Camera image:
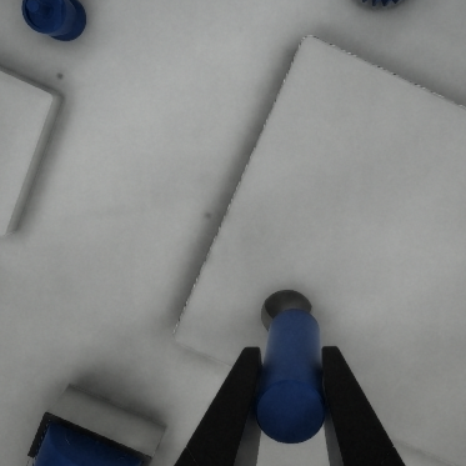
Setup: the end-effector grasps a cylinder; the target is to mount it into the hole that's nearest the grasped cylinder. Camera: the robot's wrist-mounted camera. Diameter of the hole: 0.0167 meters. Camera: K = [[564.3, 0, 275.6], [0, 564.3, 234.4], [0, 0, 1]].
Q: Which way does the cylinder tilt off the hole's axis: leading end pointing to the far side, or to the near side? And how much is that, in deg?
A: 0.6° to the far side
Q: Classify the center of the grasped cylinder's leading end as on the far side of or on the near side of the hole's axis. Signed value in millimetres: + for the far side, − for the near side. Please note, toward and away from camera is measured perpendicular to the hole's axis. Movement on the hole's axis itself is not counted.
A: 4
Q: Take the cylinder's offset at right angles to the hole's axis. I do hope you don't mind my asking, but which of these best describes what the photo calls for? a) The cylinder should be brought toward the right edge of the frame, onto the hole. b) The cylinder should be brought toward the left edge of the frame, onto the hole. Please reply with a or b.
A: b
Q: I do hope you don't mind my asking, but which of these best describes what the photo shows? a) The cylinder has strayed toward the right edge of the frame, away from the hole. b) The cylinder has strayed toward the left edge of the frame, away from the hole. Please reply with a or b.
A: a
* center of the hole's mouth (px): (287, 314)
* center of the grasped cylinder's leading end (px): (294, 332)
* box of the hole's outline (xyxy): [261, 290, 313, 339]
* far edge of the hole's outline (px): (285, 339)
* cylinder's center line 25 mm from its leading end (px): (292, 365)
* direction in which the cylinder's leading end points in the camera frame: [0.05, -0.19, 0.98]
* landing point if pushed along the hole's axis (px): (294, 325)
